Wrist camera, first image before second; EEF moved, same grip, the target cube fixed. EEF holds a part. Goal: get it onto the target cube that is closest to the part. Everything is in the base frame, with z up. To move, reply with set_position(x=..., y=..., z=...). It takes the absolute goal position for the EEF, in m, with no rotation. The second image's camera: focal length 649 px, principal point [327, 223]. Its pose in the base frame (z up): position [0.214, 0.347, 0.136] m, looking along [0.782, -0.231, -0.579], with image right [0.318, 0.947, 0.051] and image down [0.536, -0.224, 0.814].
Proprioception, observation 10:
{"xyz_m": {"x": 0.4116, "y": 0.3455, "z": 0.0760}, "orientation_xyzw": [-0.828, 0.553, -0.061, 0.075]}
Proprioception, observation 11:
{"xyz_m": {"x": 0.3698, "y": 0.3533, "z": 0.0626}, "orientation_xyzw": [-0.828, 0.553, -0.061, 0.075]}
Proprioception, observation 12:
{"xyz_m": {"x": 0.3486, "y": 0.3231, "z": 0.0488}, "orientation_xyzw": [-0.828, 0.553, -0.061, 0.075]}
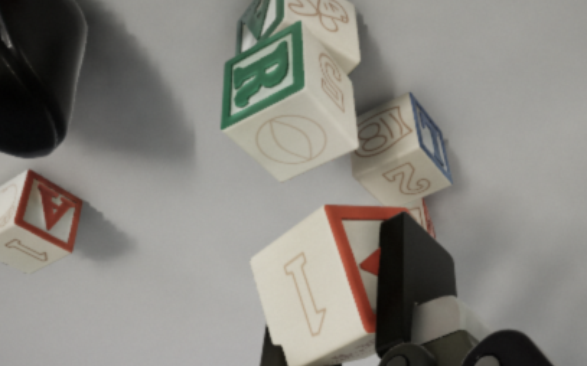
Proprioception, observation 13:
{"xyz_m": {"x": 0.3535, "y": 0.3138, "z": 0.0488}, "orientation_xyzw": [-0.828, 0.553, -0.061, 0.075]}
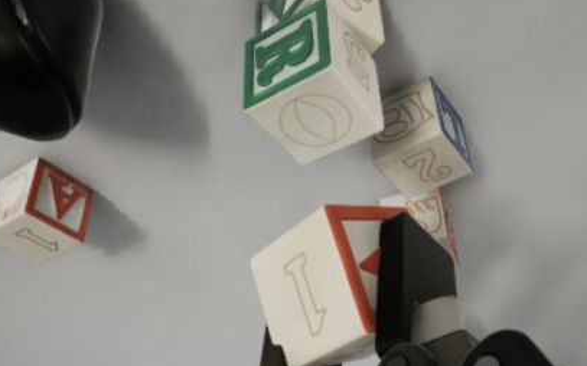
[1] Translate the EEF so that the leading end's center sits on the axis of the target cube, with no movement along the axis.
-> set_position(x=0.3542, y=0.3120, z=0.0488)
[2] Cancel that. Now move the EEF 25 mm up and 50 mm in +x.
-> set_position(x=0.4035, y=0.3138, z=0.0738)
